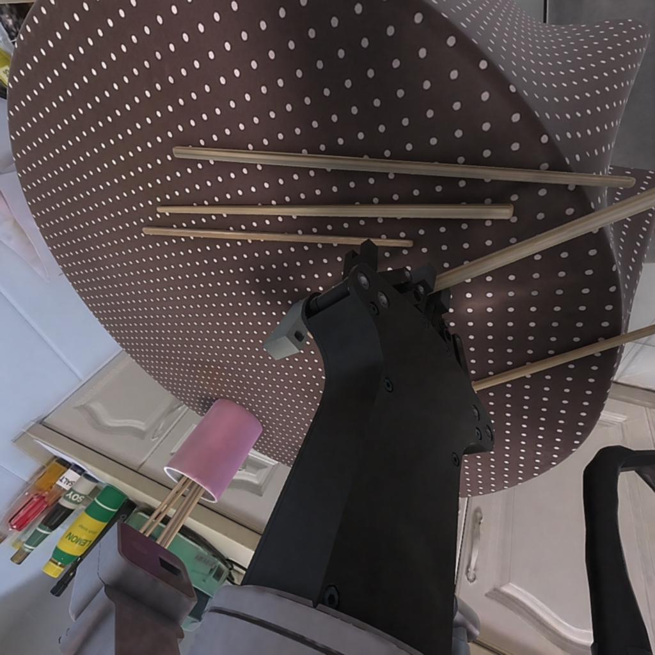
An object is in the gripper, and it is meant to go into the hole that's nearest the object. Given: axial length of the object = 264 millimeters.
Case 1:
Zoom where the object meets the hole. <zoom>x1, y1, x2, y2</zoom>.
<zoom>250, 290, 350, 390</zoom>
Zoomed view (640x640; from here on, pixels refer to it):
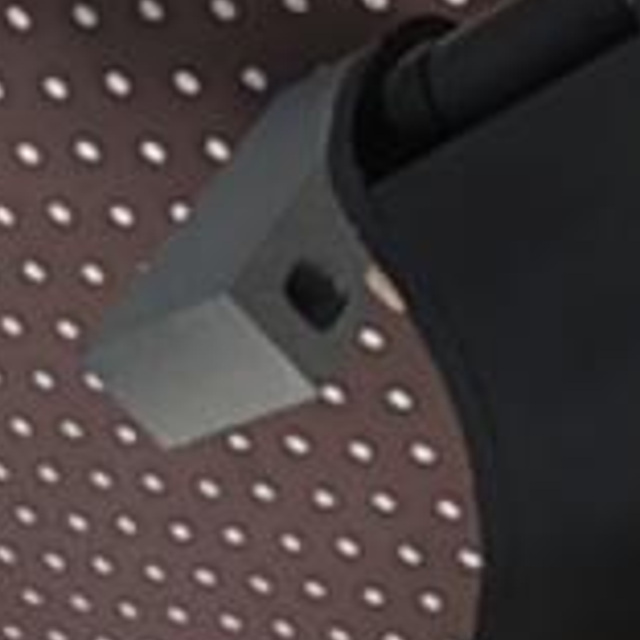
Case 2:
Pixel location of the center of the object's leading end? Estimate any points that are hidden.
[387, 279]
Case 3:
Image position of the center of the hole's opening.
[316, 292]
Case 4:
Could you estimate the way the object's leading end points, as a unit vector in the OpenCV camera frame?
[-0.63, 0.25, 0.73]
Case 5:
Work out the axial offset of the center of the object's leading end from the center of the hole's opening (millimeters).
13.9 mm
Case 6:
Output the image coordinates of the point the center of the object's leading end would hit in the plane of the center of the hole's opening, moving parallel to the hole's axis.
[310, 310]
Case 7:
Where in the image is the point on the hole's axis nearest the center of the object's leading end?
[394, 260]
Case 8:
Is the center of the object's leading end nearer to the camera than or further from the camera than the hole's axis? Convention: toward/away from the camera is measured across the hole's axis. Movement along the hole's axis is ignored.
nearer
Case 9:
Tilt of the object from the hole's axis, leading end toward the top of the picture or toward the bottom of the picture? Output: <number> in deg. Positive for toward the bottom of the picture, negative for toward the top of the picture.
0
